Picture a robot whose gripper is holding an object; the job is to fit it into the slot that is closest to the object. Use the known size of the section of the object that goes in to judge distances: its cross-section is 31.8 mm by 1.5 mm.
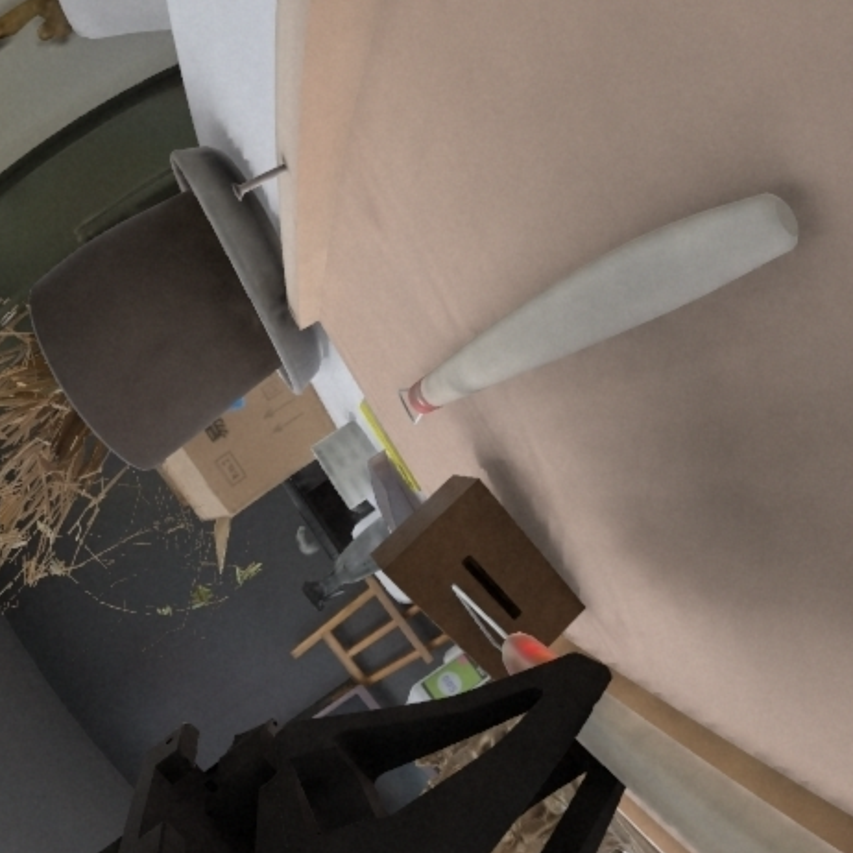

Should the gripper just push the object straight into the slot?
No. Roll the object 8° counterclockwise, as seen from its back end. Shift the object 9.3 mm right and 9.0 mm toward the top of the picture. Then slide it straight in.

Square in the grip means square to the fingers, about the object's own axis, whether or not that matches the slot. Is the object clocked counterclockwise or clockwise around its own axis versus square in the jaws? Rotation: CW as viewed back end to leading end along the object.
Counterclockwise
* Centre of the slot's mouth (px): [492, 588]
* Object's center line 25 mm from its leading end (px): [494, 633]
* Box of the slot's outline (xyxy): [460, 553, 523, 621]
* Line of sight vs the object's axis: 25°
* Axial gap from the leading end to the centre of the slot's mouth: 0.8 mm
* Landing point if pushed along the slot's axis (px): [471, 612]
